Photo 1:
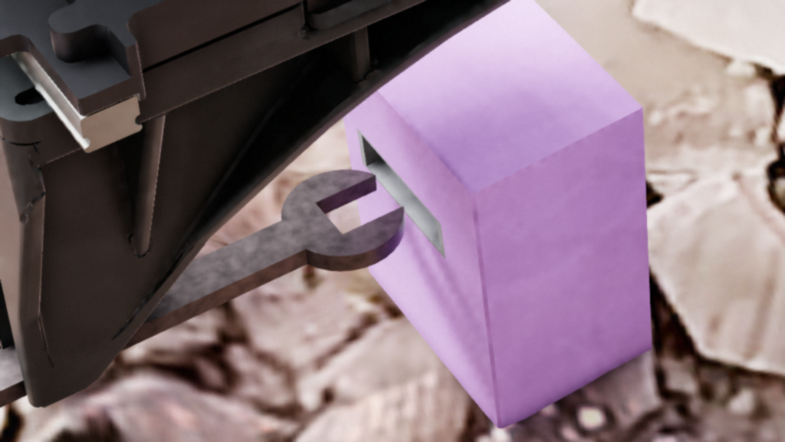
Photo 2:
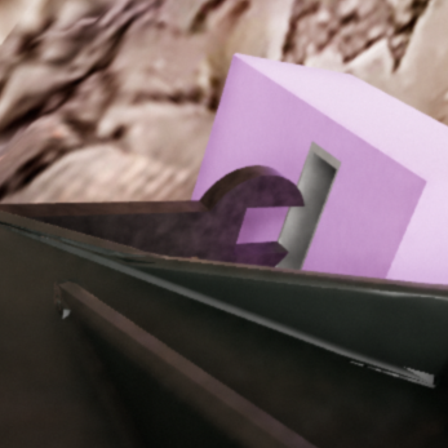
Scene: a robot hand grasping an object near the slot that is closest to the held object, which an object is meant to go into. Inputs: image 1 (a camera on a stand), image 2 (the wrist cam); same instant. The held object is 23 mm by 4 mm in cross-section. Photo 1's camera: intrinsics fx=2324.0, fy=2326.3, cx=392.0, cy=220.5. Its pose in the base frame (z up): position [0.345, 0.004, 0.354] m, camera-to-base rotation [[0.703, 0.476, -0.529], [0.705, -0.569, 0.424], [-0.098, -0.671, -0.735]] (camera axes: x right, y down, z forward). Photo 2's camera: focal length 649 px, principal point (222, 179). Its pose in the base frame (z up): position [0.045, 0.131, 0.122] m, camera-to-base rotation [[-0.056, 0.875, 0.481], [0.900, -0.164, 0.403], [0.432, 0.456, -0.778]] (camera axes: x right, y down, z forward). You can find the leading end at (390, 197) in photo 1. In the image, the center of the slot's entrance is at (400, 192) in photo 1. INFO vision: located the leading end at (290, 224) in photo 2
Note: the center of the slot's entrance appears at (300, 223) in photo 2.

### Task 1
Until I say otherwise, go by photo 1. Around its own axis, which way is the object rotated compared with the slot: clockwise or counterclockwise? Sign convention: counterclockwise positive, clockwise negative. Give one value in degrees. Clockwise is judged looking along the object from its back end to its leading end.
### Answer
0
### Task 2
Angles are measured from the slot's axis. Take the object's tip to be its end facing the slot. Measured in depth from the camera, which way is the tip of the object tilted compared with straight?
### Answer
Away from the camera
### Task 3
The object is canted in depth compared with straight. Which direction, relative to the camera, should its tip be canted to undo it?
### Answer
Toward the camera
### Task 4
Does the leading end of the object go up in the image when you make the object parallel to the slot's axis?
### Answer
Yes
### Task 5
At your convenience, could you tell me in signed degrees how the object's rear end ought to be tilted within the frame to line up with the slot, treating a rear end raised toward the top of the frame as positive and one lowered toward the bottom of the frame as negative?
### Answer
-2°
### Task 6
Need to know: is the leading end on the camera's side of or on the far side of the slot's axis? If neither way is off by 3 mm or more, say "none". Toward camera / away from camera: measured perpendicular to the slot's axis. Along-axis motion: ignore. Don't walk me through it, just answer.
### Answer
none
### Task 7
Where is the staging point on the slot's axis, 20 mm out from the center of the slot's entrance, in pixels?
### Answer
(308, 238)
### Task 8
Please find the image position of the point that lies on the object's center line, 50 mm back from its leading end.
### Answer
(155, 306)
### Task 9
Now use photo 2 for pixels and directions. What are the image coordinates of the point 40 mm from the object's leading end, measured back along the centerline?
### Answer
(95, 233)
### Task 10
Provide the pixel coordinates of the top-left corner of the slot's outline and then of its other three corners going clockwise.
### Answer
(310, 149), (336, 169), (289, 296), (268, 271)
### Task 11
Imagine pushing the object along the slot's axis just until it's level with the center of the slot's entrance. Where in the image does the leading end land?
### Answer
(300, 224)
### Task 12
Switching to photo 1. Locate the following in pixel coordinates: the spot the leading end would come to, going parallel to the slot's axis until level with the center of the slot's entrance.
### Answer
(400, 192)
